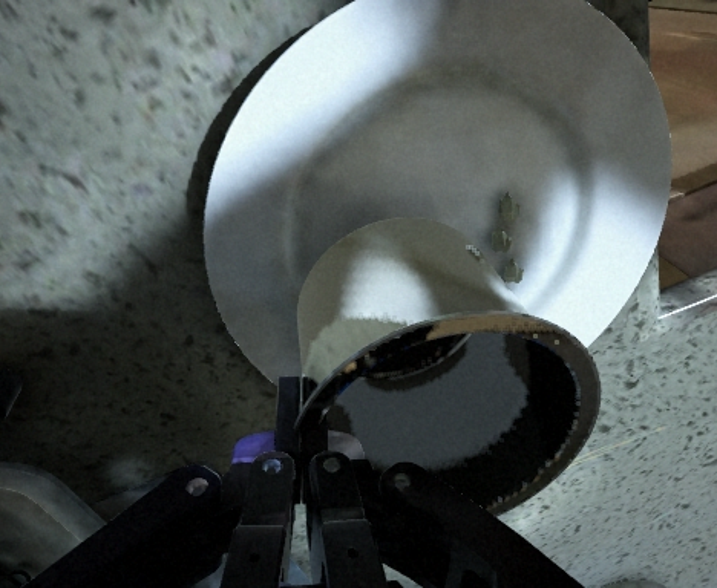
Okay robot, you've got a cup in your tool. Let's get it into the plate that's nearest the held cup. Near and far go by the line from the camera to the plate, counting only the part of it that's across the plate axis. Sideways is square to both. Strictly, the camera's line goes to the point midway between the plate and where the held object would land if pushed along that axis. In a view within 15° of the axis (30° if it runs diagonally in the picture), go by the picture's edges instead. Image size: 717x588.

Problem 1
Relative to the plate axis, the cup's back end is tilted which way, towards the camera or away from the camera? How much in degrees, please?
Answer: Away, 1°
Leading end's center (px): [393, 302]
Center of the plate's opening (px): [448, 253]
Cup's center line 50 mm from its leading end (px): [424, 376]
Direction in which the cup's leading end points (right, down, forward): [-0.19, -0.53, 0.83]
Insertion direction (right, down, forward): [-0.19, -0.50, 0.84]
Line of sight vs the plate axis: 33°
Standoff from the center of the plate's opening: 17.2 mm
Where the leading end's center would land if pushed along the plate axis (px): [384, 284]
